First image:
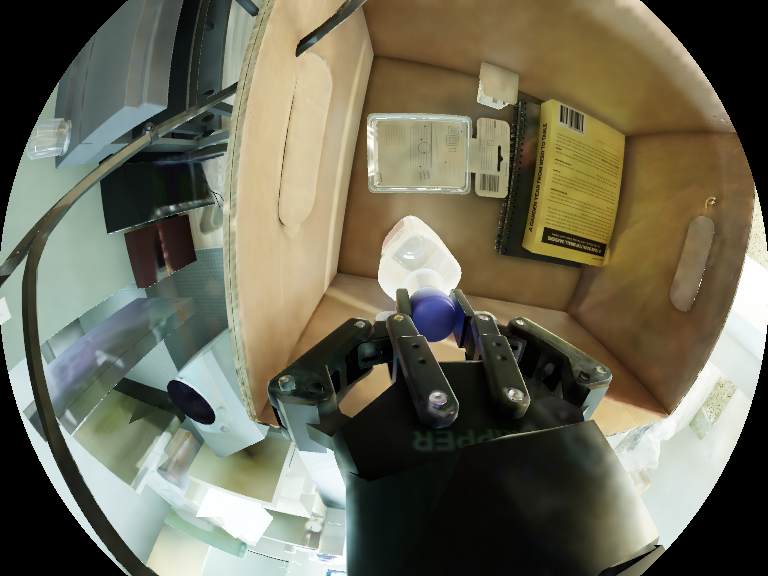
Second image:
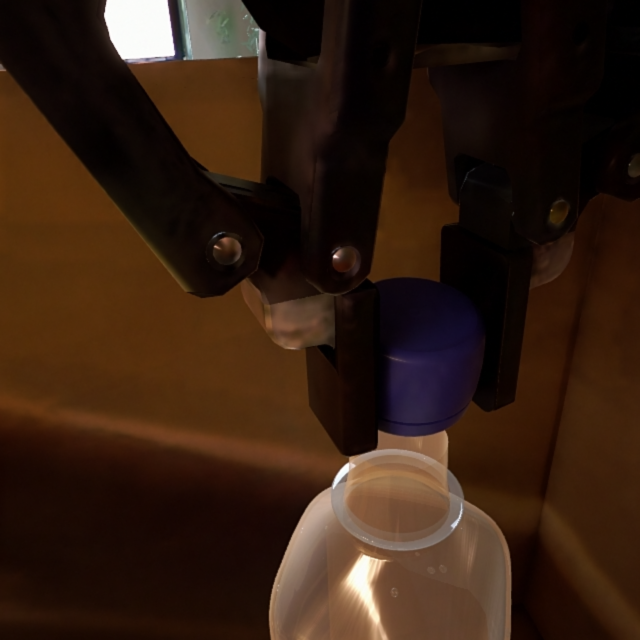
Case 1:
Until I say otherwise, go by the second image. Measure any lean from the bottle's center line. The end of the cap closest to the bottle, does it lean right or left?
It leans left.

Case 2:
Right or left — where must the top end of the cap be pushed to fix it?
It must be pushed to the left.

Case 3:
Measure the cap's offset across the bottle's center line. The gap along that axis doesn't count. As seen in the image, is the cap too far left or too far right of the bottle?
Too far right

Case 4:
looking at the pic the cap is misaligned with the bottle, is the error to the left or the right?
to the right

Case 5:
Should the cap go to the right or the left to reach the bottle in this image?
The left

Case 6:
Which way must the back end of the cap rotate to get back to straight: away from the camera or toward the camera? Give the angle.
Away from the camera, 9°

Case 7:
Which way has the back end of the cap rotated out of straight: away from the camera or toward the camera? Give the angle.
Toward the camera, 9°
